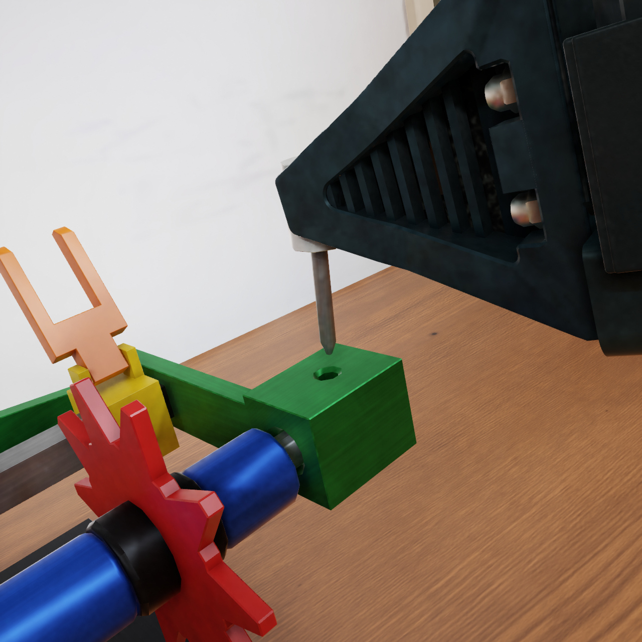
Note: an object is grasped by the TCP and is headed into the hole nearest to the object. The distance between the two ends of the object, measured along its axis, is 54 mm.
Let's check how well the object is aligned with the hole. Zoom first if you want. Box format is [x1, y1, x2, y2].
[280, 270, 430, 420]
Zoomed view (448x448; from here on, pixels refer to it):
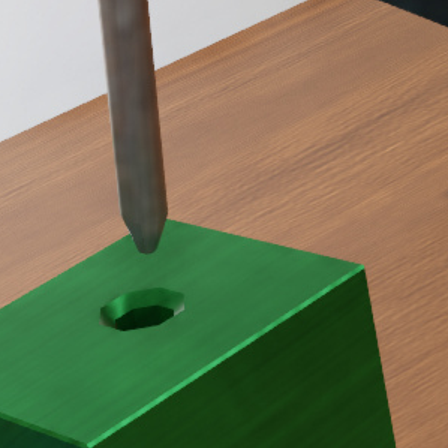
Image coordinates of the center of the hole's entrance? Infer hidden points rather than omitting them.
(142, 308)
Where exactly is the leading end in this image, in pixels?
(147, 251)
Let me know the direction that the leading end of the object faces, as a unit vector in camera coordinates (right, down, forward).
[0.09, 0.92, 0.39]
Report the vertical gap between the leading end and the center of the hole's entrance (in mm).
4.5
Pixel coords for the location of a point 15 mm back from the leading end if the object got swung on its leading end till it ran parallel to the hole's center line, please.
(115, 104)
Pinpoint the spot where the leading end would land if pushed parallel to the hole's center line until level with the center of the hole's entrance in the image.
(157, 294)
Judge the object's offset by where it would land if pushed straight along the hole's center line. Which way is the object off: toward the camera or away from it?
Away from the camera, 2.4 mm.
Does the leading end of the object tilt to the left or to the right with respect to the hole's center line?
left
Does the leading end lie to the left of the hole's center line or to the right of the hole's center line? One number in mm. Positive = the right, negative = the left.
1.7
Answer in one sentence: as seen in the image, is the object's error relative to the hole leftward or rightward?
Its error is rightward.
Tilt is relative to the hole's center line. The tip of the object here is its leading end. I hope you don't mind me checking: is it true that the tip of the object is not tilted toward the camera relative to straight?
Yes
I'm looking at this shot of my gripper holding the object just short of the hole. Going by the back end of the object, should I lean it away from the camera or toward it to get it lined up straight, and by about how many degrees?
Away from the camera, 2°
